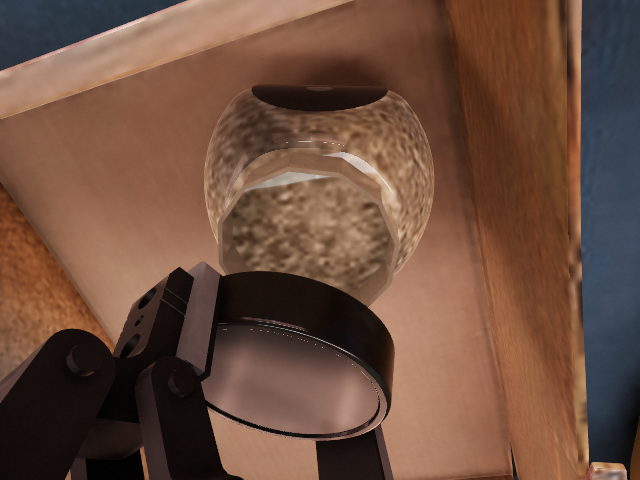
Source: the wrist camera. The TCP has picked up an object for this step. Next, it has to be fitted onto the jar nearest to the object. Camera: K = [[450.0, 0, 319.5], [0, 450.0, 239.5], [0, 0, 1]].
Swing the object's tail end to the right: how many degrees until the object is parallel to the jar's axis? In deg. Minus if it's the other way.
+3
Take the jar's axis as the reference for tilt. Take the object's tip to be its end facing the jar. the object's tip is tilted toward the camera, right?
yes
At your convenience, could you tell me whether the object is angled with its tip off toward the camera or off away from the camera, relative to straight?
Toward
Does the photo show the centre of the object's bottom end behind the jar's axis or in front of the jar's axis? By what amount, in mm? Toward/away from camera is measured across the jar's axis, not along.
Behind, 22 mm
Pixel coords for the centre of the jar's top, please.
[306, 254]
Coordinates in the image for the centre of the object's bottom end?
[288, 341]
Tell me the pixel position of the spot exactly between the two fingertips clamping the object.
[274, 351]
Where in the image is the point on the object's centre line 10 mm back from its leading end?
[281, 370]
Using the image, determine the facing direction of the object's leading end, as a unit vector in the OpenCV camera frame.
[0.18, -0.69, 0.71]
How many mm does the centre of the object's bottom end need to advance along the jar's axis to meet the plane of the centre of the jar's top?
17 mm
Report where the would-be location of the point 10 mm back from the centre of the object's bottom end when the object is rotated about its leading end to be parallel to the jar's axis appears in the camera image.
[284, 365]
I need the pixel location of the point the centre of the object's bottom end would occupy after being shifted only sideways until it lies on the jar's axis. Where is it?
[300, 284]
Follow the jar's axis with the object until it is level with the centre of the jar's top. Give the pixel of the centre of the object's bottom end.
[295, 308]
